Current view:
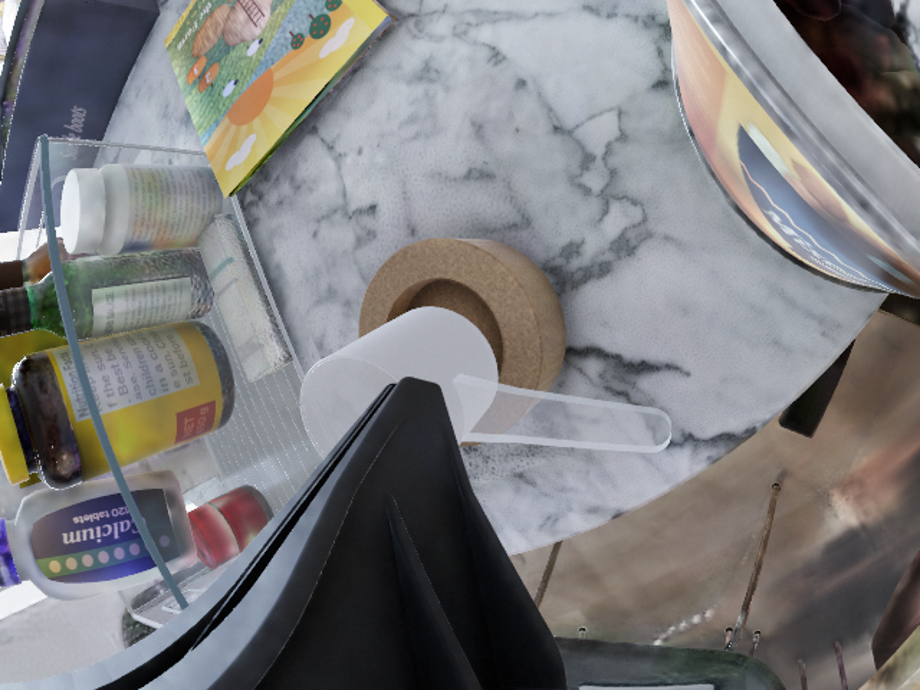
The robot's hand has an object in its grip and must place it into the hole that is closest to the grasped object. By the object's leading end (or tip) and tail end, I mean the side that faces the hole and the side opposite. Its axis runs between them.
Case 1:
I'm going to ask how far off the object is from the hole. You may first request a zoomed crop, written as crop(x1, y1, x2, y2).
crop(340, 220, 610, 490)
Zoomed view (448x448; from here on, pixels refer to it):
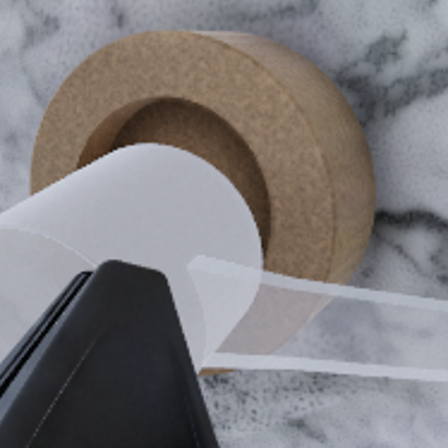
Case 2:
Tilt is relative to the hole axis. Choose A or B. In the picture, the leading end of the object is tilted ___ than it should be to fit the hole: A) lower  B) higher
B
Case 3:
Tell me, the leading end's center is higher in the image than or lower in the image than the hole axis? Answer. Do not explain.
lower
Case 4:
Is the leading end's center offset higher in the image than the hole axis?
no
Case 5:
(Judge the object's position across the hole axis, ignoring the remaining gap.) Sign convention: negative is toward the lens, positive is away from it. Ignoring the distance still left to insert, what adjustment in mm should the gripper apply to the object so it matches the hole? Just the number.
1.5
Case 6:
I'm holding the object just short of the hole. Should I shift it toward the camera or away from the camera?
I should shift it away from the camera.
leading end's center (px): [168, 240]
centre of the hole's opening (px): [164, 209]
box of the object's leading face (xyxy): [83, 143, 264, 330]
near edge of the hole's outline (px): [261, 168]
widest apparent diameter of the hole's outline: 226 px
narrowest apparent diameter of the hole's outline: 193 px
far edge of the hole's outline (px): [82, 245]
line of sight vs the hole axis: 33 degrees
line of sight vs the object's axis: 37 degrees
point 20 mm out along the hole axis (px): [113, 229]
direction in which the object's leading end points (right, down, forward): [0.43, -0.35, 0.83]
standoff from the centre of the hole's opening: 5.4 mm
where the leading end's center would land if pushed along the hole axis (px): [181, 235]
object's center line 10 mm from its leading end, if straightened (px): [143, 251]
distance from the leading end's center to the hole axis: 6.6 mm
